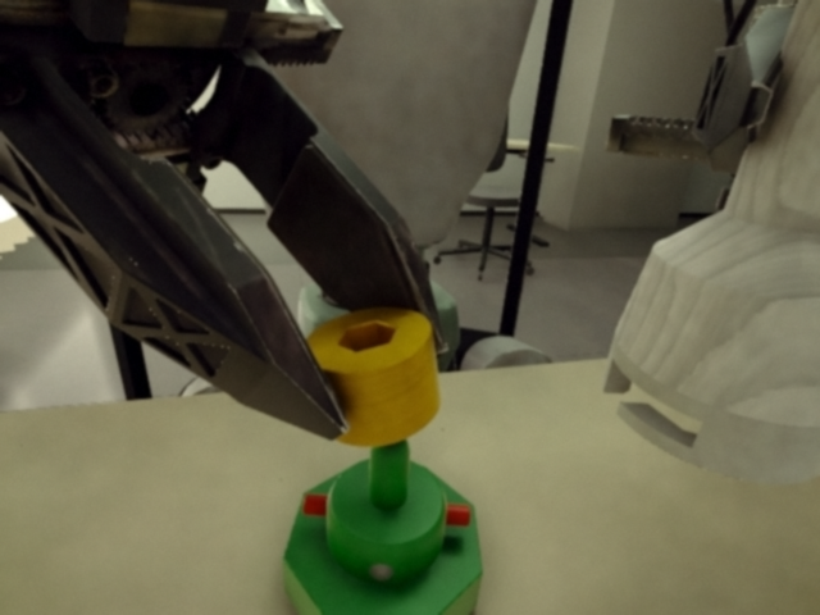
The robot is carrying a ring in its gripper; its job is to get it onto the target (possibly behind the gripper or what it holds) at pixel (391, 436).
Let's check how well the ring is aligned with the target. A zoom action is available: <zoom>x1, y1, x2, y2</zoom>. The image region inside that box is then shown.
<zoom>270, 290, 490, 510</zoom>
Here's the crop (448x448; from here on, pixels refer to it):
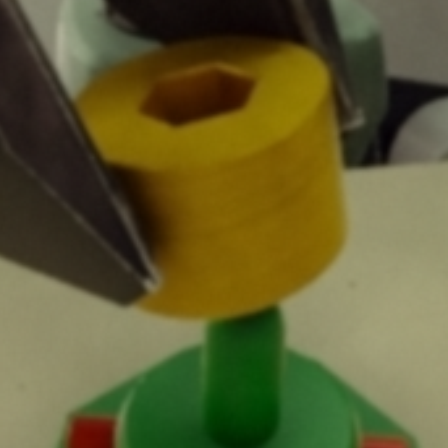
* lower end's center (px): (225, 234)
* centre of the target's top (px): (247, 298)
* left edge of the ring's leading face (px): (103, 248)
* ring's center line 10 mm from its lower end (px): (209, 153)
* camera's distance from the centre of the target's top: 10.1 cm
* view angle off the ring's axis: 54°
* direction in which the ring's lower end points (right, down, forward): [0.13, 0.90, 0.41]
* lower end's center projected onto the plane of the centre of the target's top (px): (223, 289)
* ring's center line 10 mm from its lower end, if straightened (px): (229, 152)
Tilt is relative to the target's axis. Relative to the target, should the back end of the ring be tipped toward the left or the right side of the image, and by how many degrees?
Toward the right side, 11 degrees
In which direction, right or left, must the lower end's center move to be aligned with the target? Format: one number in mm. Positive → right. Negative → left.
3
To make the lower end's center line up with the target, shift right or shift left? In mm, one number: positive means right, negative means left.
3
